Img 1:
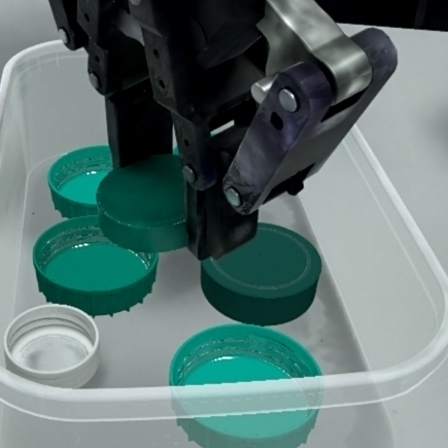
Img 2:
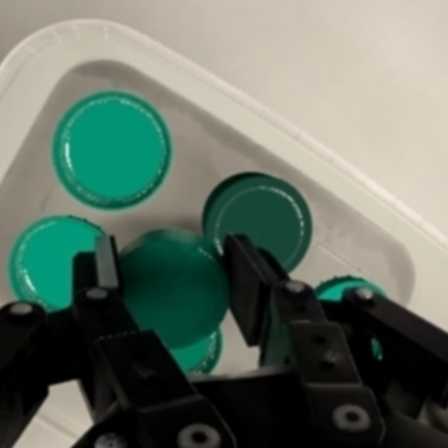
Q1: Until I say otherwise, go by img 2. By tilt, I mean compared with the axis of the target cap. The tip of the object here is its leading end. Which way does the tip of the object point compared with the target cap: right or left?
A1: Right
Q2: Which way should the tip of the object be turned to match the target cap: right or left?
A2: Left
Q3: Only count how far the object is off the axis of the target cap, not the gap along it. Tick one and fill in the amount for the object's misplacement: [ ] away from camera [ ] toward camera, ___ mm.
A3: Toward camera, 26 mm
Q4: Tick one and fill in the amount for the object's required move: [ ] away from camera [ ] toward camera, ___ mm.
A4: Away from camera, 26 mm
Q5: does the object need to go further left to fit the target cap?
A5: yes
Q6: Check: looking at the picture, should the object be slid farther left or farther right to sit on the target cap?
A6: Farther left
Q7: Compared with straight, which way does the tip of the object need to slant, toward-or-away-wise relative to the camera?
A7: Away from the camera
